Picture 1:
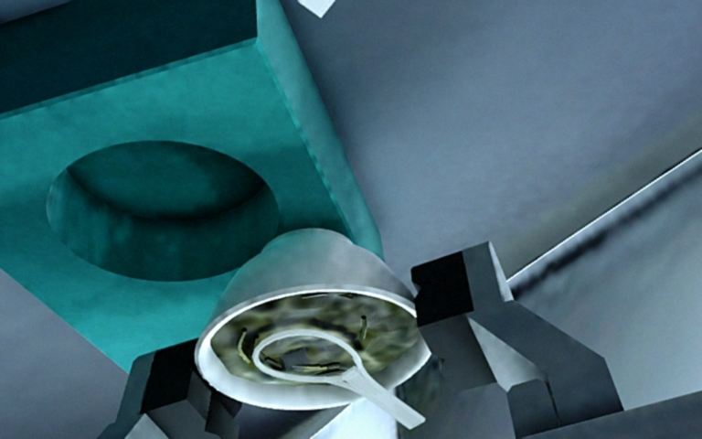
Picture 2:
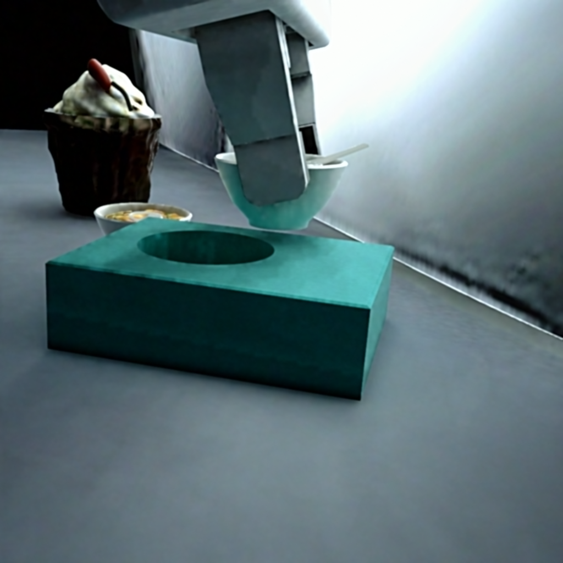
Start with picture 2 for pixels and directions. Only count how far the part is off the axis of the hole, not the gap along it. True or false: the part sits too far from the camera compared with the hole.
True

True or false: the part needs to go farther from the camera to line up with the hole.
False

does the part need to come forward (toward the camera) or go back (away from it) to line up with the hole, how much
forward, 16.7 mm

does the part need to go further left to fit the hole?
yes

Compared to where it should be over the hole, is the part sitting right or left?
right
